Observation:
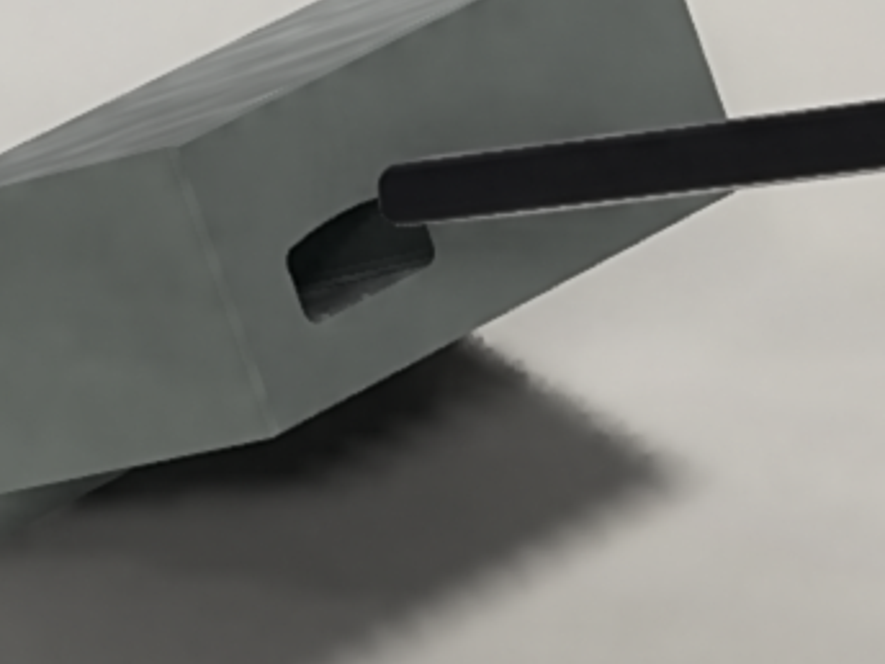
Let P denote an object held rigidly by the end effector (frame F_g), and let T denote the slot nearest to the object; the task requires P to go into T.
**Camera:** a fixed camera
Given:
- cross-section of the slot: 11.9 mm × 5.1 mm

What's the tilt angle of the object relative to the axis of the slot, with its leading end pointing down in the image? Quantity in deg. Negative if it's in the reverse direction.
-4

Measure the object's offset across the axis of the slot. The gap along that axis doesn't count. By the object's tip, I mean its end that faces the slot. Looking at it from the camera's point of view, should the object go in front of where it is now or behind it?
behind

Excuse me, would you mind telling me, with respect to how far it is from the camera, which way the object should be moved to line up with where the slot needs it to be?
Farther from the camera
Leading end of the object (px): (428, 190)
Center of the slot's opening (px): (359, 252)

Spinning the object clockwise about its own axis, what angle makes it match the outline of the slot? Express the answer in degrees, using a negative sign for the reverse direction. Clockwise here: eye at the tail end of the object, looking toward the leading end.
-15
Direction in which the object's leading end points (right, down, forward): [-0.65, 0.10, 0.76]
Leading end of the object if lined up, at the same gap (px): (474, 226)
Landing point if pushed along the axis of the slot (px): (314, 216)

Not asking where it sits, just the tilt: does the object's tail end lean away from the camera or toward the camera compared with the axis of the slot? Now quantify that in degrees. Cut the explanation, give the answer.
Toward, 3°
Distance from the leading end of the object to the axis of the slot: 3.9 mm
